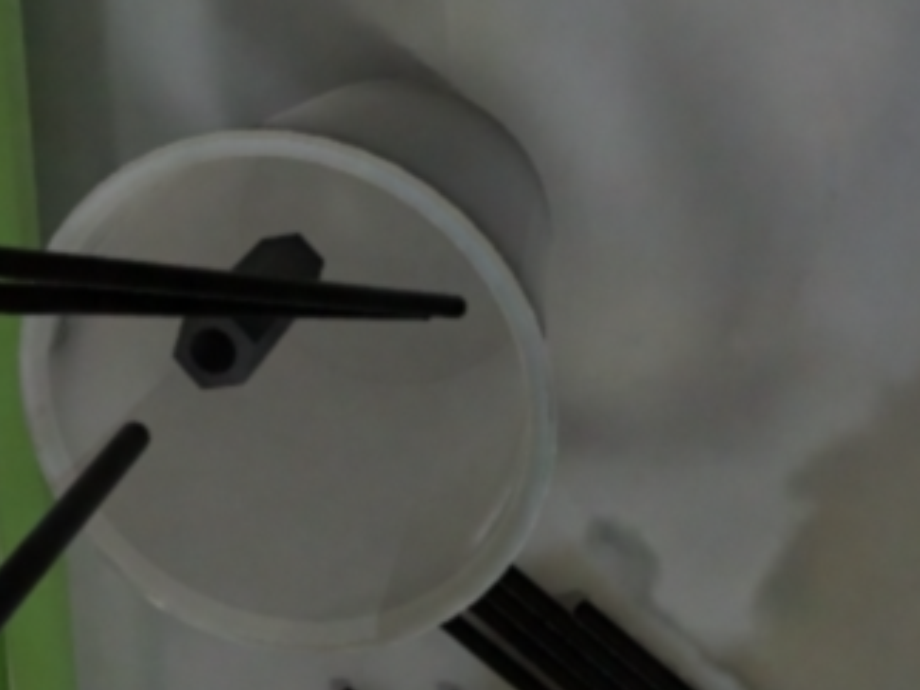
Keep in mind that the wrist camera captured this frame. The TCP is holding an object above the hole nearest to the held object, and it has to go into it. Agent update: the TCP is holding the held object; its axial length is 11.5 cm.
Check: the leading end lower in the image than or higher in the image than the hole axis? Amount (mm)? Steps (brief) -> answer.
Leading end at [134, 436], hole at [212, 350]
Gap along the axis ≈ 35.1 mm
Pushed straight in, it lands at [212, 350]
Its miss has a component of 0.7 px up in the image
Scale that way ≈ 6.18 px/mm
Offset = 0.7 / 6.18 = 0.1 mm
Answer: Higher, 0.1 mm
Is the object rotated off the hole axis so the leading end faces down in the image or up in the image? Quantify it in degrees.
Down, 2°
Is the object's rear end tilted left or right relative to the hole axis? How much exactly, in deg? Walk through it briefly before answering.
Leading end at [134, 436]
30 mm back along its center line: [58, 527]
If it were straight, that would be at [45, 535]
The difference has a component of 13.5 px right
At about 8.27 px/mm, that's 13.5 / 8.27 = 1.6 mm
Its rear end leans asin(1.6 / 30) = 3° that way, so its leading end points left
Answer: Right, 3°
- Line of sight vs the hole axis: 26°
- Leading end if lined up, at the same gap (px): [135, 437]
